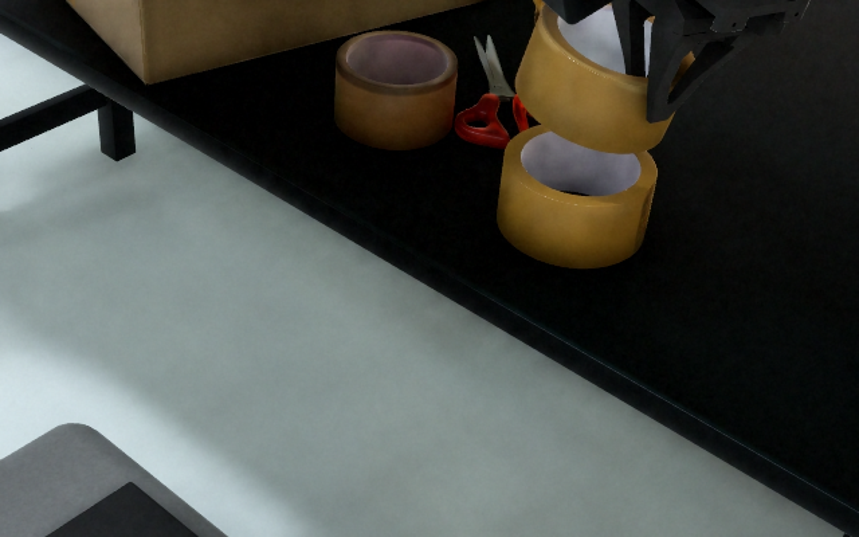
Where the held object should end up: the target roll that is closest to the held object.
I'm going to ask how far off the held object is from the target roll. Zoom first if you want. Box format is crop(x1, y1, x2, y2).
crop(390, 0, 670, 280)
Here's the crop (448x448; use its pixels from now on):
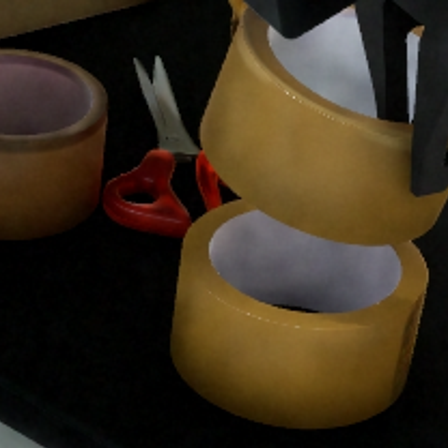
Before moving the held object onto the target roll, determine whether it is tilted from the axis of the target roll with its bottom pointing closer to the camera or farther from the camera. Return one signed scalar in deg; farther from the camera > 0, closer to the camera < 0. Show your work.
Bottom at (320, 166)
30 mm back along its center line: (348, 101)
If it were straight, that would be at (332, 96)
The difference has a component of 0.9 px closer to the camera
At about 1.3 px/mm, that's 0.9 / 1.3 = 0.7 mm
Its top leans asin(0.7 / 30) = 1° that way, so its bottom points farther from the camera
Final answer: 1
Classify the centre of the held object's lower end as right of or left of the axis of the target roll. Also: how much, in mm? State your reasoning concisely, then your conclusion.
Bottom at (320, 166), target roll at (305, 258)
Gap along the axis ≈ 41.4 mm
Pushed straight on, it lands at (304, 259)
Its miss has a component of 0.6 px left
Scale that way ≈ 2.61 px/mm
Offset = 0.6 / 2.61 = 0.2 mm
Final answer: left, 0.2 mm
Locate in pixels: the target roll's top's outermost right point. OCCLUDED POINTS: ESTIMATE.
(429, 278)
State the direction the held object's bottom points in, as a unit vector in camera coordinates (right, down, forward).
[-0.27, 0.72, 0.64]
